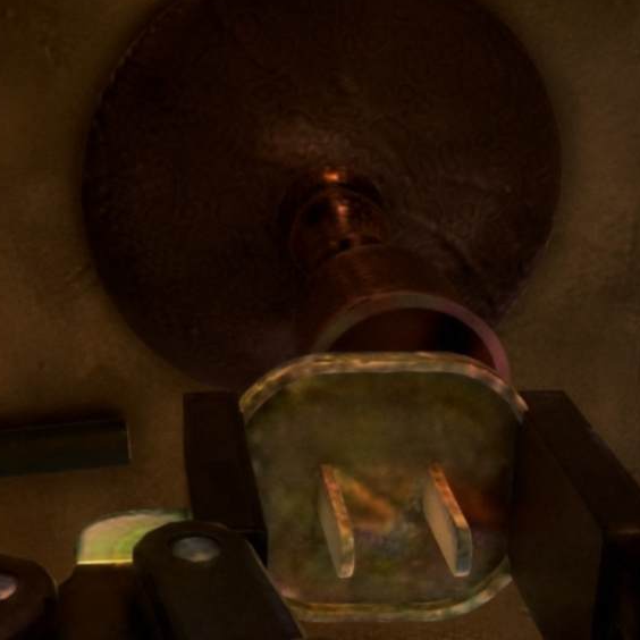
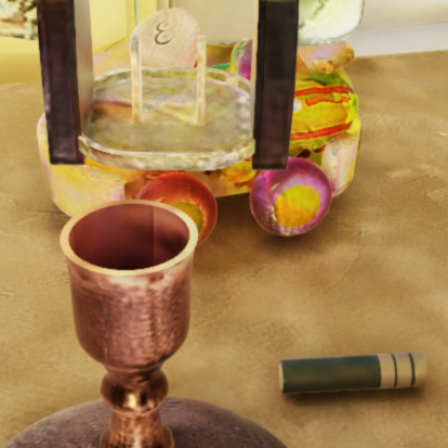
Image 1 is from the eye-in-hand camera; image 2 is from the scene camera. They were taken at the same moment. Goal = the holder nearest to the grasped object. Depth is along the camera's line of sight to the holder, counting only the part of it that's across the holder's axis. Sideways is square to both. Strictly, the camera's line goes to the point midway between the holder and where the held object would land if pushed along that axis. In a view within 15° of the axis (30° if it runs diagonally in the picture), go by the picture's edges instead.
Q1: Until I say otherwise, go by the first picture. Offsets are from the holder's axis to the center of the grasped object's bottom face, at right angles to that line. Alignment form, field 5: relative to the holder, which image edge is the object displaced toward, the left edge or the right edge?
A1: Left edge

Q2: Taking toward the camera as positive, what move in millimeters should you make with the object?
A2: -5.3 mm

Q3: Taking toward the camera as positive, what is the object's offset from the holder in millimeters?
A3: 5.3 mm

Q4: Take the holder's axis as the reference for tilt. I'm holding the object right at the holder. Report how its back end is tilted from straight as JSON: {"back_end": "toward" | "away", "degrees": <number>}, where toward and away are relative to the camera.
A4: {"back_end": "toward", "degrees": 4.4}

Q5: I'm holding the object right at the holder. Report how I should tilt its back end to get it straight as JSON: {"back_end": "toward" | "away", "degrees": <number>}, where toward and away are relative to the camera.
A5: {"back_end": "away", "degrees": 4.4}

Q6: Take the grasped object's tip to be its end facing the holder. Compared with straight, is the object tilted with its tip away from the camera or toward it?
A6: It's tilted with its tip away from the camera.
